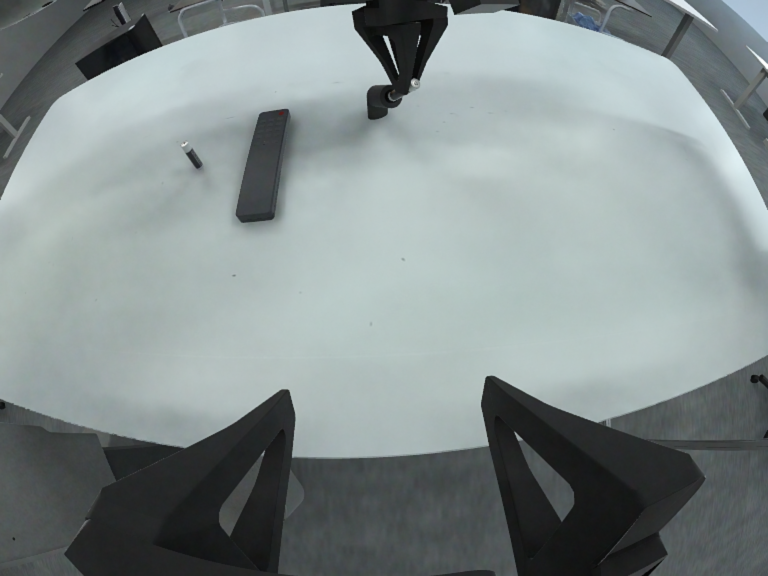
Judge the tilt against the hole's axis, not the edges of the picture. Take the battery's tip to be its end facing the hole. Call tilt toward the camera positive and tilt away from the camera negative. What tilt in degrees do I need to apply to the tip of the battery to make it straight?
-5°
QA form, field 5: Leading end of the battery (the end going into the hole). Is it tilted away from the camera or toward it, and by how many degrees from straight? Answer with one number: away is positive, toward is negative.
-5°
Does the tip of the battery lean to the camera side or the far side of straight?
It leans to the camera side, by 5°.
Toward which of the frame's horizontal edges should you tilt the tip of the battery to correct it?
Toward the top edge
